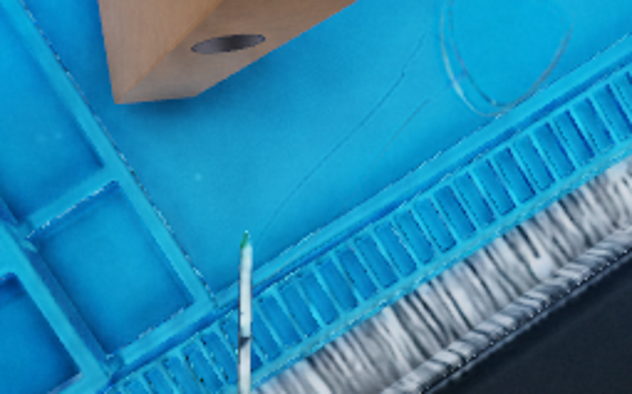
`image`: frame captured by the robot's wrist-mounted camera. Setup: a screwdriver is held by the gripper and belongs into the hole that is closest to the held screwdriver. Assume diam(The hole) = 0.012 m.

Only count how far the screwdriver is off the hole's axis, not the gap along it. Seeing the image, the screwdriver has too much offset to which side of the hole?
The left

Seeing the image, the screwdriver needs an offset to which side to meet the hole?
The right

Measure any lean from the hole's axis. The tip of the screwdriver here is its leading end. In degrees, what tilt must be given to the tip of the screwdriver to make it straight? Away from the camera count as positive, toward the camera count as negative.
-7°

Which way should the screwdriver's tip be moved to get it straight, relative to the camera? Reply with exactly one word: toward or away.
toward

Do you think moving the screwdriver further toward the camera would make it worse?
No

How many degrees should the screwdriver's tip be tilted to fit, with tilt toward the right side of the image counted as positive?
-9°

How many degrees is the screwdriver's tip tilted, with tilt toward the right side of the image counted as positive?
9°
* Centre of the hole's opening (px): (228, 44)
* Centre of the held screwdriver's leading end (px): (246, 231)
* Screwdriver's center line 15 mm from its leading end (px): (245, 311)
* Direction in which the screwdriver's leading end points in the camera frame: [0.02, -1.00, 0.04]
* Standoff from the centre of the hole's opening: 33.7 mm
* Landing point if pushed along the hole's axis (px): (220, 50)
